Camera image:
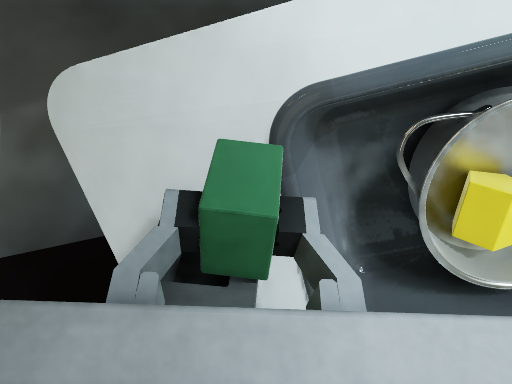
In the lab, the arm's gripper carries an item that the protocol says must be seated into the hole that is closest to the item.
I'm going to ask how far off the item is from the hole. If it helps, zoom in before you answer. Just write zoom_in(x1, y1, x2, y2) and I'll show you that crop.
zoom_in(110, 60, 400, 350)
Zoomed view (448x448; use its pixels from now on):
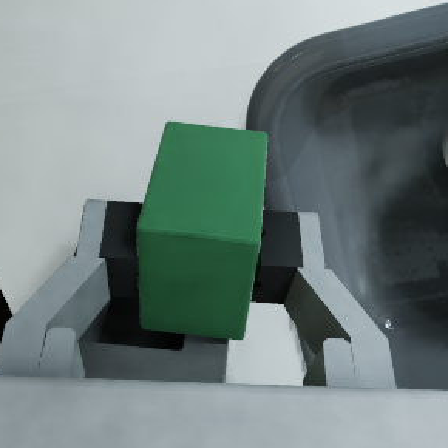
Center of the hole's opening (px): (142, 283)
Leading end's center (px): (201, 277)
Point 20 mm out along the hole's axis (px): (136, 233)
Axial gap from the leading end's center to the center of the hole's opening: 4 mm
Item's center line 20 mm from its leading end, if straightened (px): (200, 225)
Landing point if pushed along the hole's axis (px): (201, 285)
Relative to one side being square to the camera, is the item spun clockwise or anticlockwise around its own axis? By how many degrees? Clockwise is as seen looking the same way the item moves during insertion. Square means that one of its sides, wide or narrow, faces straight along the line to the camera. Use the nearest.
3.7° clockwise
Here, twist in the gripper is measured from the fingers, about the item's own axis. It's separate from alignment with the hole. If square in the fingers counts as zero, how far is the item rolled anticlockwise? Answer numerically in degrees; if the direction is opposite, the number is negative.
-6.4
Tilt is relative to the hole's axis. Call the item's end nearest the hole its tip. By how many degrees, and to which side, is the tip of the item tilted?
3.0° to the left
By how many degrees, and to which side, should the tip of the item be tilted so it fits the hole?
3.0° to the right
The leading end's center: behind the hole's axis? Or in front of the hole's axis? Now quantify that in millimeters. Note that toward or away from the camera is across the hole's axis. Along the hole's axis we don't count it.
2 mm in front
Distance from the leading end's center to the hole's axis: 16 mm
